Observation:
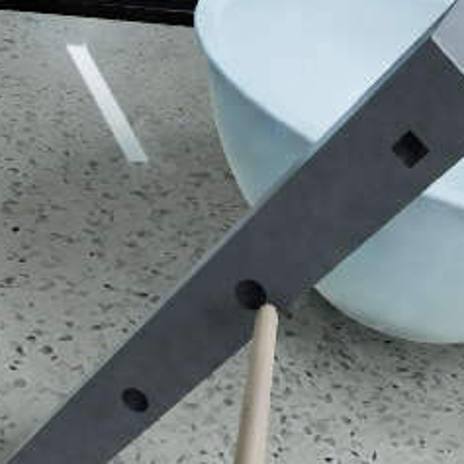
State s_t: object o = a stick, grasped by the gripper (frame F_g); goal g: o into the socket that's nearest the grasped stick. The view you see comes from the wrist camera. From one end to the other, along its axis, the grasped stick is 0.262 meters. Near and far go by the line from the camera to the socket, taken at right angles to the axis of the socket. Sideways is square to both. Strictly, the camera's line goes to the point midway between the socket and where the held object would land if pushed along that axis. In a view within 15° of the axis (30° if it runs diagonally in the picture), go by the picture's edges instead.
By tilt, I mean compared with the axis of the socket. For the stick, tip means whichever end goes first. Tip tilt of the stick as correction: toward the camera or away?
As correction, the tip should be tilted 11° away from the camera.
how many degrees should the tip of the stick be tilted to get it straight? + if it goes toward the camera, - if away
-11°
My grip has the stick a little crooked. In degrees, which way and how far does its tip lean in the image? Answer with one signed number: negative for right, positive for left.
21°
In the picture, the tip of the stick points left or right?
left
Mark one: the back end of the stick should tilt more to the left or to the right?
left
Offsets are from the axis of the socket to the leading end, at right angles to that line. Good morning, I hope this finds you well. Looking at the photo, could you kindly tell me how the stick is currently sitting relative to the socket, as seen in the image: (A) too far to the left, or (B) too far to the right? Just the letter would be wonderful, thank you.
B
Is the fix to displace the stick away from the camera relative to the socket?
Yes
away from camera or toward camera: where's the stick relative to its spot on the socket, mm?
toward camera, 4 mm
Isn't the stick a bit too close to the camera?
Yes
